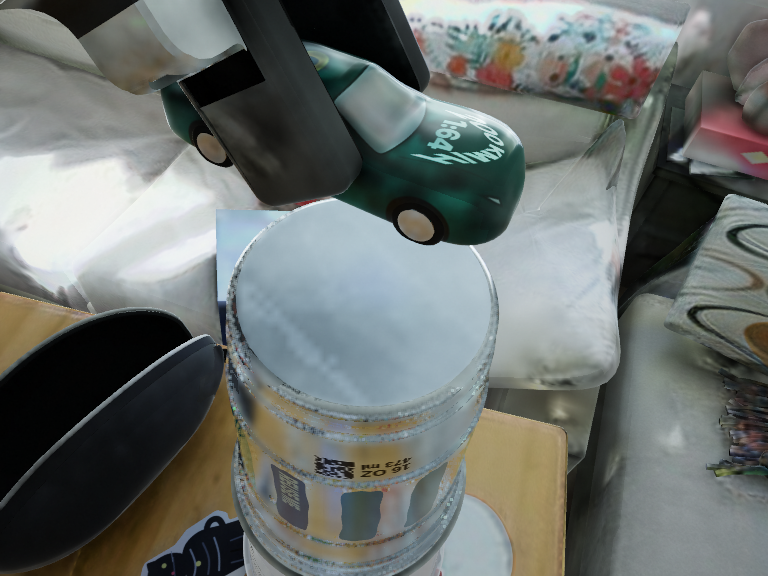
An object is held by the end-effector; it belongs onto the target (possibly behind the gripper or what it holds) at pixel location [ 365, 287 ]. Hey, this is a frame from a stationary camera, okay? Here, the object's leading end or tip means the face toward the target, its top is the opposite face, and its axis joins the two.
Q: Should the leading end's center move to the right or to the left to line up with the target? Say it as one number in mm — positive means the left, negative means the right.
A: -6.7
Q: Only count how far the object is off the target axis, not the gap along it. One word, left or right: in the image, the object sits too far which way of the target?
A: left
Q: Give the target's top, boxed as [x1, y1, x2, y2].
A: [227, 193, 498, 413]
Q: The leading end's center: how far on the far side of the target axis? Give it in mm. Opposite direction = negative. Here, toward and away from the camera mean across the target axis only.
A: 7.4
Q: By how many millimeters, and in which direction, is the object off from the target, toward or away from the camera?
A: 7.4 mm away from the camera
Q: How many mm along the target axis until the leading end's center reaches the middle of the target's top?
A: 32.4 mm
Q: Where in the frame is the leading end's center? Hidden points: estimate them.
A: [340, 161]
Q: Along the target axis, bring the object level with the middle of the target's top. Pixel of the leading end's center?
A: [338, 262]
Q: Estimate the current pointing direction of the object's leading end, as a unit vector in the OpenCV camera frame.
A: [-0.06, 0.62, 0.78]
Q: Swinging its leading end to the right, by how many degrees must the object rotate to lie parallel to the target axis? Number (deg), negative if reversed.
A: -1
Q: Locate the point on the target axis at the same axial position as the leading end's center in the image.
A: [372, 188]
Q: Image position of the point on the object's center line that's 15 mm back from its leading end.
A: [340, 94]
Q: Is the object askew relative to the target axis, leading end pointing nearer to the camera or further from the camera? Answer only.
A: nearer
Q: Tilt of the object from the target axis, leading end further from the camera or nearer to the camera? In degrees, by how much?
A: nearer, 2 degrees
